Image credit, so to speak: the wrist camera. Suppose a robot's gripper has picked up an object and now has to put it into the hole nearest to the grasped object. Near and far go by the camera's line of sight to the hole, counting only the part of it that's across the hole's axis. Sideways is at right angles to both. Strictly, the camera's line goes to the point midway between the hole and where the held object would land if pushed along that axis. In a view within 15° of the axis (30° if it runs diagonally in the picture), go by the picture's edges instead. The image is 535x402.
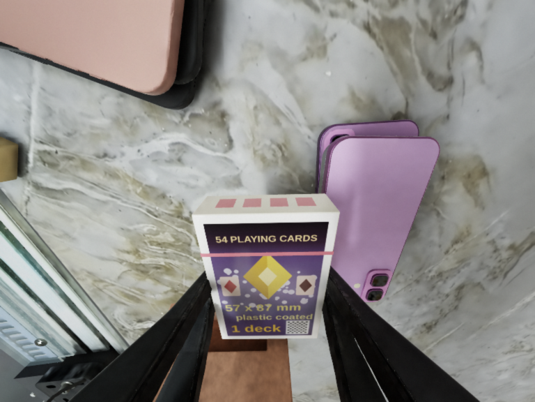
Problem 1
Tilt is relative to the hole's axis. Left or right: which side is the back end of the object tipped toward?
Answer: Right
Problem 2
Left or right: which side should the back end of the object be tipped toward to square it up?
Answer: Left
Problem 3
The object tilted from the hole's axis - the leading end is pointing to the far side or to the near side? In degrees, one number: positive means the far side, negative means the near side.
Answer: -13
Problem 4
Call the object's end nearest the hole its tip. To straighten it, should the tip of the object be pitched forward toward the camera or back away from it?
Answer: The tip should be pitched back away from the camera.
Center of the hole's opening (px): [222, 329]
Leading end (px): [269, 322]
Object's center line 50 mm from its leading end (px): [267, 268]
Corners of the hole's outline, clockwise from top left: [183, 311], [266, 309], [267, 350], [170, 353]
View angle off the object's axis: 29°
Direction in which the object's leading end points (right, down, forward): [0.02, 0.91, 0.42]
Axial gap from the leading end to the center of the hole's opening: 1.4 cm
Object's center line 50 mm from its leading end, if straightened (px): [268, 290]
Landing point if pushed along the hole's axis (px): [269, 328]
